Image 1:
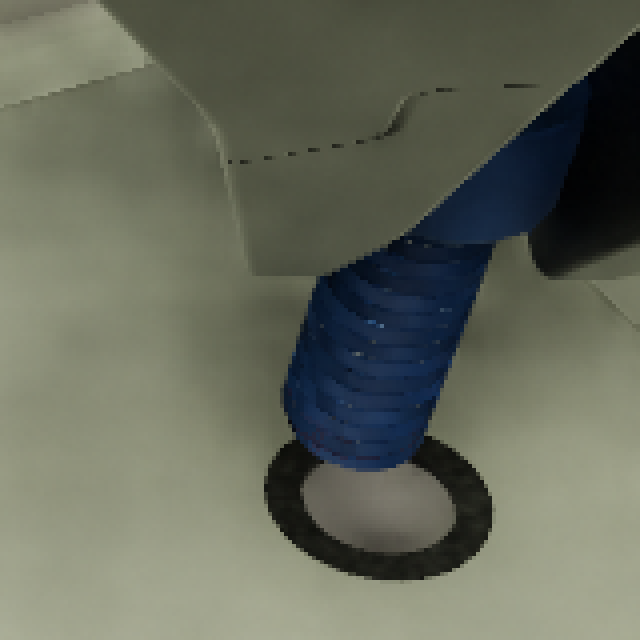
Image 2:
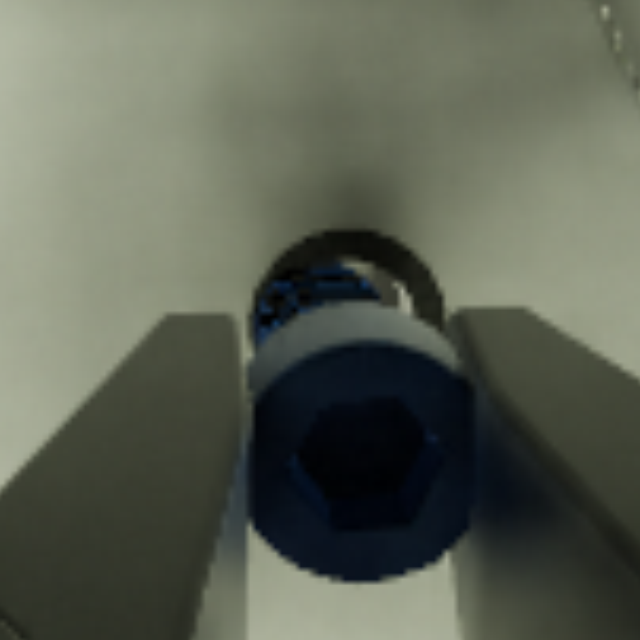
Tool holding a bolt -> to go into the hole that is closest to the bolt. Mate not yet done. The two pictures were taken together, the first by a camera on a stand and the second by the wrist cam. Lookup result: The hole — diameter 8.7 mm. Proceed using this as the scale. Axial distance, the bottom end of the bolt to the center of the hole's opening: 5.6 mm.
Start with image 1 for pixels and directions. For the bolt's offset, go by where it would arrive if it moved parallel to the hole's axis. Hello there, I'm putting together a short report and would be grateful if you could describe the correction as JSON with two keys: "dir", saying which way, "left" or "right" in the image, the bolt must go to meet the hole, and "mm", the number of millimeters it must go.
{"dir": "right", "mm": 2.5}
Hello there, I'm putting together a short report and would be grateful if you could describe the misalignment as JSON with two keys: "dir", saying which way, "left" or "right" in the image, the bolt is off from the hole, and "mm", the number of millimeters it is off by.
{"dir": "left", "mm": 2.5}
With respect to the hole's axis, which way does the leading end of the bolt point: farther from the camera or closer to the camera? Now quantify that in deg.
farther, 6°
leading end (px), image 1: (353, 415)
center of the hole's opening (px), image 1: (380, 498)
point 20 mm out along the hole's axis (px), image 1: (441, 230)
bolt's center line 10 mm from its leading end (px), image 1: (390, 295)
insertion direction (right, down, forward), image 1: [-0.28, 0.72, 0.64]
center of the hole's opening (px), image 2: (348, 327)
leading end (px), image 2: (318, 323)
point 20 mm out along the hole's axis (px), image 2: (372, 372)
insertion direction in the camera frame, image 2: [0.05, 0.07, 1.00]
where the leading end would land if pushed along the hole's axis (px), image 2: (314, 312)
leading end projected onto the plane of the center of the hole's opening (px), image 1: (337, 487)
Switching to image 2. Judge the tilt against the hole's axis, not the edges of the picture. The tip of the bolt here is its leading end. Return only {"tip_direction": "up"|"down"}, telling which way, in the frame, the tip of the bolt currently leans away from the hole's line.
{"tip_direction": "up"}
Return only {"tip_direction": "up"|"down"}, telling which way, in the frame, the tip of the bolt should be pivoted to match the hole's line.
{"tip_direction": "down"}
